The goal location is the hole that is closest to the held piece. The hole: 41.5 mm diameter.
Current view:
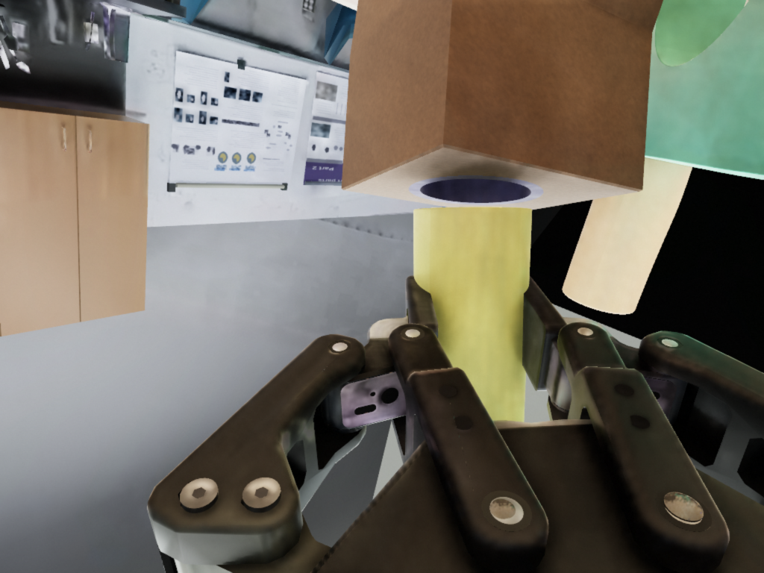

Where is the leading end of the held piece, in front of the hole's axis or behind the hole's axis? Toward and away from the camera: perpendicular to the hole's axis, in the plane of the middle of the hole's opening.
In front

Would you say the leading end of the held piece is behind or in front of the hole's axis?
In front

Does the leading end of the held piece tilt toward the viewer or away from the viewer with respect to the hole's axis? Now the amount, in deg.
8° toward

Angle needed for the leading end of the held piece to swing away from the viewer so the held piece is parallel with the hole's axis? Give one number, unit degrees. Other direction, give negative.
8

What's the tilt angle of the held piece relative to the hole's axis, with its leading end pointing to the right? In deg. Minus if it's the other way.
-2
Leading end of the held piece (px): (471, 209)
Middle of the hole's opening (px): (474, 192)
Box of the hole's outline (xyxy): [420, 178, 530, 202]
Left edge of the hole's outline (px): (419, 190)
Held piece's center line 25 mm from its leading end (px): (469, 285)
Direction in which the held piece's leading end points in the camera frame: [0.00, -0.99, -0.12]
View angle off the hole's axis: 78°
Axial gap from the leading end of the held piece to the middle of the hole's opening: 10.7 mm
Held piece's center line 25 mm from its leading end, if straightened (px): (466, 285)
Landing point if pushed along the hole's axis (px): (473, 176)
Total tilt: 8°
